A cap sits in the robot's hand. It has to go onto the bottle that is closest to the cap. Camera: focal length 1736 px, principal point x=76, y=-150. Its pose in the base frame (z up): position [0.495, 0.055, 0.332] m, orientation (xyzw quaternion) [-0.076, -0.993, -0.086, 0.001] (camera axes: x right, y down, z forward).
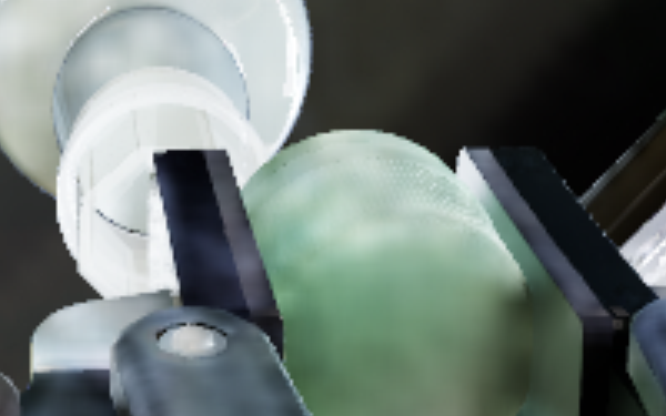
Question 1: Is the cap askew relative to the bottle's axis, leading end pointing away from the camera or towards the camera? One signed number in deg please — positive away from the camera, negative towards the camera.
-2.4
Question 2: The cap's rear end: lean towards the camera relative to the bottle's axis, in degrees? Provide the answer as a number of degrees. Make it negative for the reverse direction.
-2.4
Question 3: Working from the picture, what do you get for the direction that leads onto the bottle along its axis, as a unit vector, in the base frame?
[0.00, 0.00, -1.00]
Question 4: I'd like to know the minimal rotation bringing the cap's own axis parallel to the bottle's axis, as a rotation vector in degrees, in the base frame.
[2, 2, 0]
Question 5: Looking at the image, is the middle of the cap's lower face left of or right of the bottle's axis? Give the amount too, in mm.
right, 16.2 mm
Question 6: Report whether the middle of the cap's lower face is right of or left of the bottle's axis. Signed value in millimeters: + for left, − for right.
-16.2
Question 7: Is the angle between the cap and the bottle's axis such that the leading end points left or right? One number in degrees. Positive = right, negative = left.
-1.3
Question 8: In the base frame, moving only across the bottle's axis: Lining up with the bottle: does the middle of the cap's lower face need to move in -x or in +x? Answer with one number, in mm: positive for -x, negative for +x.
-16.0
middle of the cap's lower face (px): x=348, y=253
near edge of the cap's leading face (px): x=314, y=134
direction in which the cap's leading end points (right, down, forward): [-0.05, -0.20, 0.98]
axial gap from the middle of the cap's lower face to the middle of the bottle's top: 14.8 mm
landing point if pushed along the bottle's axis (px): x=324, y=195
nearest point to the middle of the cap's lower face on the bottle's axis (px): x=184, y=298
